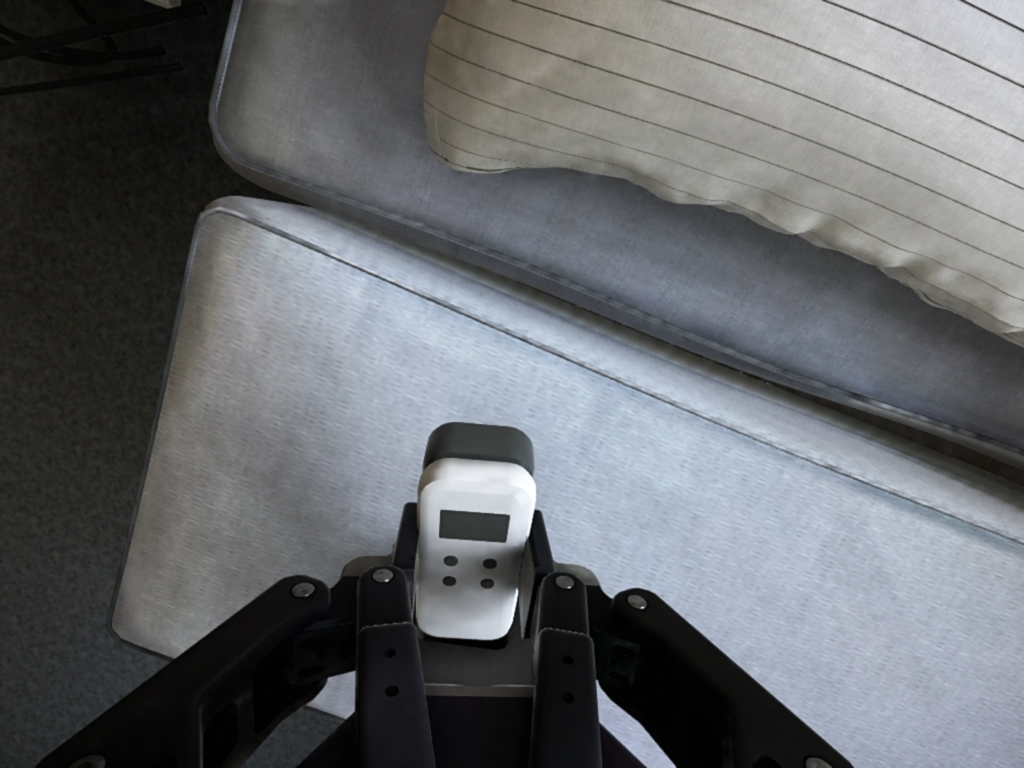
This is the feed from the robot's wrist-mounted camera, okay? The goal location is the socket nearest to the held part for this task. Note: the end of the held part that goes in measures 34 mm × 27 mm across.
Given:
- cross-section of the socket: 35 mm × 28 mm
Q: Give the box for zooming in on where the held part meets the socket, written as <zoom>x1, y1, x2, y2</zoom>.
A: <zoom>340, 320, 700, 680</zoom>
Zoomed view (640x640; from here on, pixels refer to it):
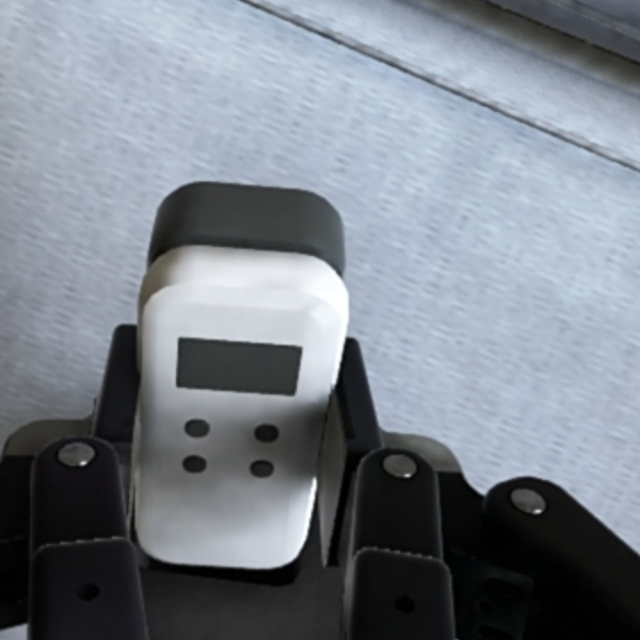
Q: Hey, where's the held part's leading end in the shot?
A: [222, 512]
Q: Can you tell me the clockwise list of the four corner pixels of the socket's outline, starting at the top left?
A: [157, 459], [307, 479], [298, 589], [129, 567]
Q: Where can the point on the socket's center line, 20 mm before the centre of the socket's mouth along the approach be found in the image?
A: [229, 455]
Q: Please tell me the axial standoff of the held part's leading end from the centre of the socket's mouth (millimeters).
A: 6 mm
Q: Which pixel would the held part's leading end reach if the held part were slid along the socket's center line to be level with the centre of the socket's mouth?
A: [220, 532]
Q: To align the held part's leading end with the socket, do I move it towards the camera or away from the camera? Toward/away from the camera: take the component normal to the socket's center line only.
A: Away
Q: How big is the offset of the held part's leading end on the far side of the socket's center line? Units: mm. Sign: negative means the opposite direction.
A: -3
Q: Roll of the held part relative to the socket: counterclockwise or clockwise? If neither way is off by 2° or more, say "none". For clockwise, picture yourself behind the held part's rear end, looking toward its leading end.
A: Counterclockwise
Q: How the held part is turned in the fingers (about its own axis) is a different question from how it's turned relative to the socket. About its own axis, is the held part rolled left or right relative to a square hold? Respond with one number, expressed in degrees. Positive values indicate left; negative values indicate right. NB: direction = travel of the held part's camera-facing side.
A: 3
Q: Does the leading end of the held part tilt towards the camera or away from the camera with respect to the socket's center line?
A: Away
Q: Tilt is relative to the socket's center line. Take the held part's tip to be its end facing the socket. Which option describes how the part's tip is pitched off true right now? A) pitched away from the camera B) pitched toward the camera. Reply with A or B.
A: A
